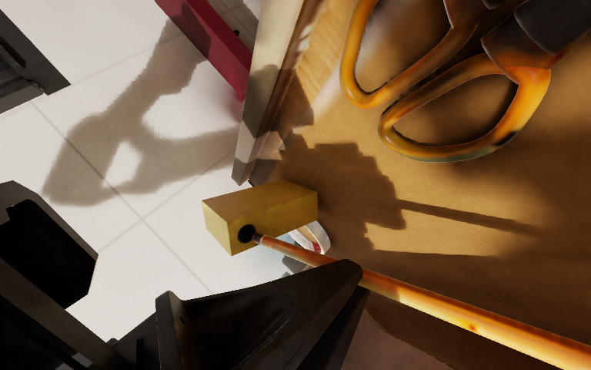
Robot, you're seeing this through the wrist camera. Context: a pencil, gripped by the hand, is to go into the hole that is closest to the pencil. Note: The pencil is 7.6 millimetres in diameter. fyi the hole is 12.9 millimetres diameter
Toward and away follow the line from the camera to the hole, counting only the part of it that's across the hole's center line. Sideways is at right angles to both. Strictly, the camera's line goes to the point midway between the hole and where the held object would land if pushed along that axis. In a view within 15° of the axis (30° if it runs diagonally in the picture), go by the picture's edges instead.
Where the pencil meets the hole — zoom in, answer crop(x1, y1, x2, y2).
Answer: crop(200, 200, 300, 300)
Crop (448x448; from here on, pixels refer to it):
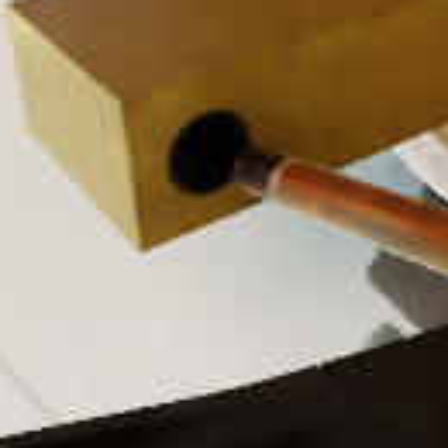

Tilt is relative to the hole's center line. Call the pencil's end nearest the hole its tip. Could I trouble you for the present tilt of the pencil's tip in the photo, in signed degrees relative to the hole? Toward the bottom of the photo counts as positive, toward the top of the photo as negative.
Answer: +10°

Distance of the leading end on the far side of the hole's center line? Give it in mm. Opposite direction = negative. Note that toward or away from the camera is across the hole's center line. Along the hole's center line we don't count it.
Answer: +6
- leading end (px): [247, 166]
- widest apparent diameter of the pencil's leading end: 46 px
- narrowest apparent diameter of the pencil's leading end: 37 px
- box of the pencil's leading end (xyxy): [227, 144, 266, 188]
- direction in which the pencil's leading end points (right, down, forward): [-0.66, -0.04, 0.75]
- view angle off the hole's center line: 37°
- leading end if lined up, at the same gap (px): [218, 159]
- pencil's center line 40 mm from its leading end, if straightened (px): [394, 284]
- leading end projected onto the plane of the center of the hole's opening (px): [238, 159]
